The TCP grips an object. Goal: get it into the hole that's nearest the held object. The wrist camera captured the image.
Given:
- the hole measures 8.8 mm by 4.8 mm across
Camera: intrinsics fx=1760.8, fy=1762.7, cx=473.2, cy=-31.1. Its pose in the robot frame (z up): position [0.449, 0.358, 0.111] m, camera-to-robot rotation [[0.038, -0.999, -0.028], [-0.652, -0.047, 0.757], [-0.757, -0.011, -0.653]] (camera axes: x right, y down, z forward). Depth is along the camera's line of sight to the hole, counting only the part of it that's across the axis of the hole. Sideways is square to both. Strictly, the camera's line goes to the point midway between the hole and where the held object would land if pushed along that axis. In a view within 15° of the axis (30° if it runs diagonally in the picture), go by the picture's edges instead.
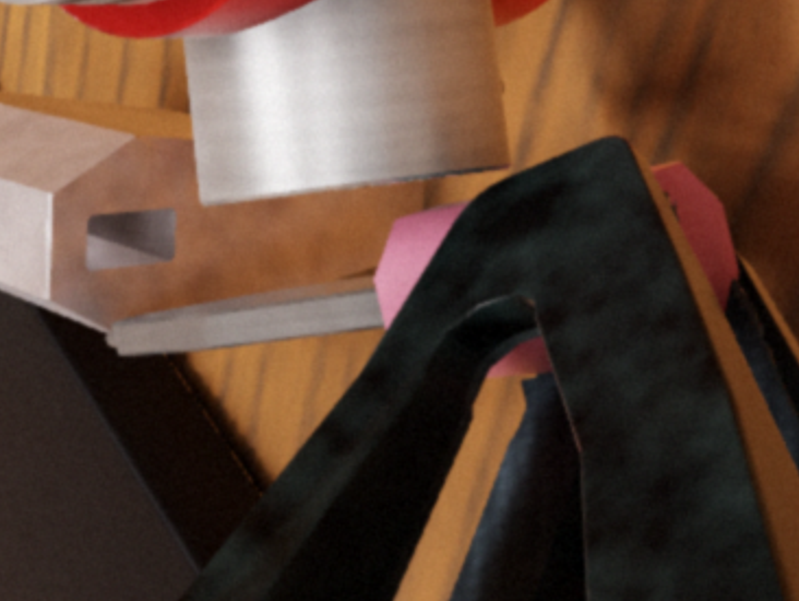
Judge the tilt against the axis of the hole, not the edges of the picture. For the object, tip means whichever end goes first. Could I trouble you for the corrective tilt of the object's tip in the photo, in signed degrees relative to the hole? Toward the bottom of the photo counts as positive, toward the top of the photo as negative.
-18°

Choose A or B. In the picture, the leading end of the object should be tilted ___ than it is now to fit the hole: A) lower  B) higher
B
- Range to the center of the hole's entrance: 15.9 cm

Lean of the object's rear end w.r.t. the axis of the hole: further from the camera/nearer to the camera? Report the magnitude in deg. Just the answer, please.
Further, 2 degrees

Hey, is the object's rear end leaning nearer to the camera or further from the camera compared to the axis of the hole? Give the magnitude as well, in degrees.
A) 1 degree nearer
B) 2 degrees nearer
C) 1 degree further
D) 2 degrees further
D

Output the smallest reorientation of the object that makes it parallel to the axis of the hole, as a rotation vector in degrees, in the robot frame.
[-9, 0, -15]
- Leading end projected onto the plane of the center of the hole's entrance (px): [108, 338]
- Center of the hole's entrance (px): [131, 238]

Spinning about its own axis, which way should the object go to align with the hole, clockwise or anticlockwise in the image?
It should go clockwise.

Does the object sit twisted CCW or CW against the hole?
It sits twisted 8° CCW.
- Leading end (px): [110, 338]
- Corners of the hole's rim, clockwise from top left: [87, 215], [176, 207], [174, 261], [85, 271]

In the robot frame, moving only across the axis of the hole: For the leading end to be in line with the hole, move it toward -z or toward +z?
-z

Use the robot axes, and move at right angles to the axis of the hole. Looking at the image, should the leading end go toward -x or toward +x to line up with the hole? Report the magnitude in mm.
+x, 9 mm

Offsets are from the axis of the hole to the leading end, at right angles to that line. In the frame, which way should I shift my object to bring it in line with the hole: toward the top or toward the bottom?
top
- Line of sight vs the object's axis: 37 degrees
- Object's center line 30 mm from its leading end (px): [352, 304]
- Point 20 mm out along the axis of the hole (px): [259, 279]

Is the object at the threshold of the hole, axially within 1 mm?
Yes
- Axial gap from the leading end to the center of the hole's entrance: 0 mm
